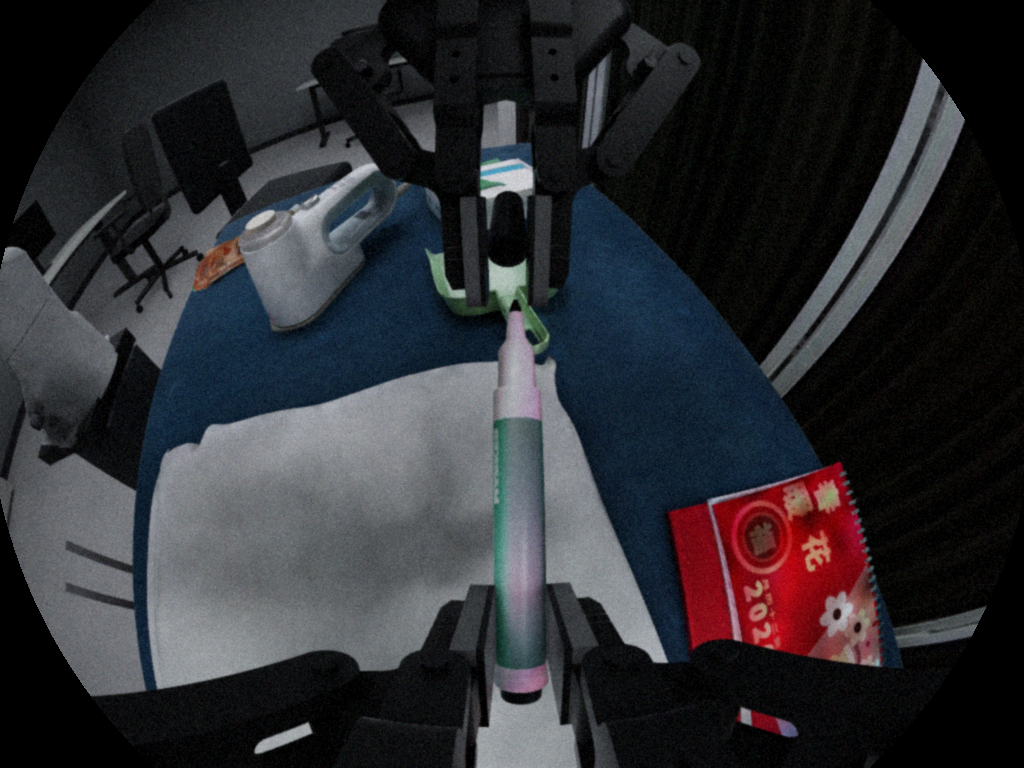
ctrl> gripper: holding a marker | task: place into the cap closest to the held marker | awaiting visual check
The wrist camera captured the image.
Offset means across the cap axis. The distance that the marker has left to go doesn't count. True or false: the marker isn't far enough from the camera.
False
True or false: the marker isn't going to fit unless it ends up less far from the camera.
True
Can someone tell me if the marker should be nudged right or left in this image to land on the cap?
It should be nudged left.
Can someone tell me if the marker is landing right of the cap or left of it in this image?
It's landing right of it.
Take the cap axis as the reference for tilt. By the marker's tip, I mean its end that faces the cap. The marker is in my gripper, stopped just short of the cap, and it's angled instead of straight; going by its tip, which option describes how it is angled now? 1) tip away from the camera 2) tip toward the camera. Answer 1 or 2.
2
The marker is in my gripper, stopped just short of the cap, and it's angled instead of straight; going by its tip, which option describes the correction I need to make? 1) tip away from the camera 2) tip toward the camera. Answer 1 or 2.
1
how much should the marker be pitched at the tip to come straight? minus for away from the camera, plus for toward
-14°
